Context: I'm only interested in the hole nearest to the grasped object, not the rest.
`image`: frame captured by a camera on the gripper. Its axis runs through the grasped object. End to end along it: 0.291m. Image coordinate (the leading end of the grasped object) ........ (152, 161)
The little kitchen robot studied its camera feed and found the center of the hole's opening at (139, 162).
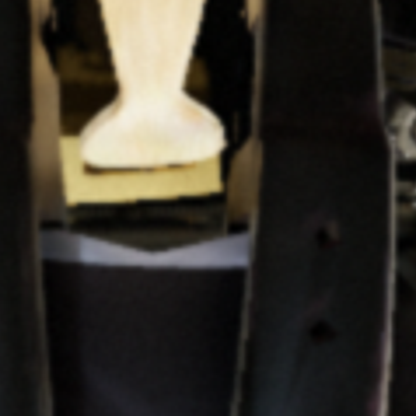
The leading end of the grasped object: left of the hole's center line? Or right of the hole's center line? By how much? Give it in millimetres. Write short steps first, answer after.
Leading end at (152, 161), hole at (139, 162)
Gap along the axis ≈ 3.4 mm
Pushed straight in, it lands at (150, 161)
Its miss has a component of 11.6 px right
Scale that way ≈ 2.15 px/mm
Offset = 11.6 / 2.15 = 5.4 mm
Final answer: 5.4 mm right
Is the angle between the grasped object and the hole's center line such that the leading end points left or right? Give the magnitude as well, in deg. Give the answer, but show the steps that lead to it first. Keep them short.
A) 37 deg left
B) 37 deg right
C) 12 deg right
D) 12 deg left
Leading end at (152, 161)
50 mm back along its center line: (151, 139)
If it were straight, that would be at (179, 168)
The difference has a component of 25.6 px left
At about 2.47 px/mm, that's 25.6 / 2.47 = 10.4 mm
Its tail end leans asin(10.4 / 50) = 12° that way, so its leading end points right
Final answer: C
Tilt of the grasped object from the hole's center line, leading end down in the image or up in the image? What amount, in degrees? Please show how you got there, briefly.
Leading end at (152, 161)
50 mm back along its center line: (151, 139)
If it were straight, that would be at (179, 168)
The difference has a component of 29.0 px up in the image
At about 2.31 px/mm, that's 29.0 / 2.31 = 12.6 mm
Its tail end leans asin(12.6 / 50) = 15° that way, so its leading end points down in the image
Final answer: 15 deg down
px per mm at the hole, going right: 2.2
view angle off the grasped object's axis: 11 deg
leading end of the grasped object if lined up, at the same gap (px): (140, 162)
